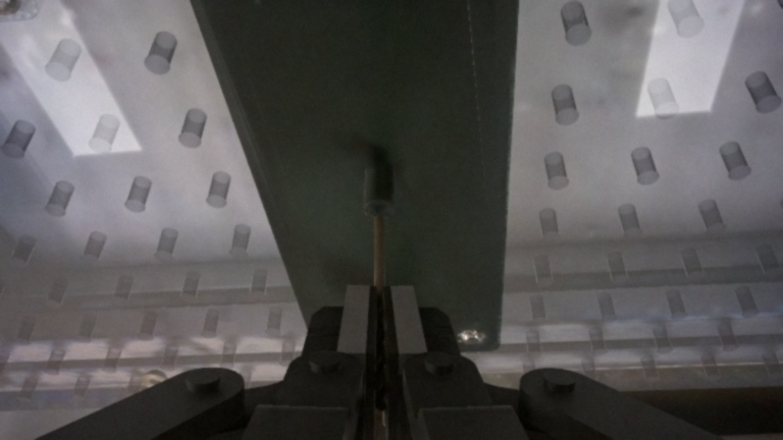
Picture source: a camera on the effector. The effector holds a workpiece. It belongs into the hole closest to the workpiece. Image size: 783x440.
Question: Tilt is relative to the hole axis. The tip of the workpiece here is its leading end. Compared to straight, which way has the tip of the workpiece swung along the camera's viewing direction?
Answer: Away from the camera

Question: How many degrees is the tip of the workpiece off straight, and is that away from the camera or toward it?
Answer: 13°, away from the camera

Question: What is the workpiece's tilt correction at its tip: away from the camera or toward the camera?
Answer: The tip needs 13° toward the camera.
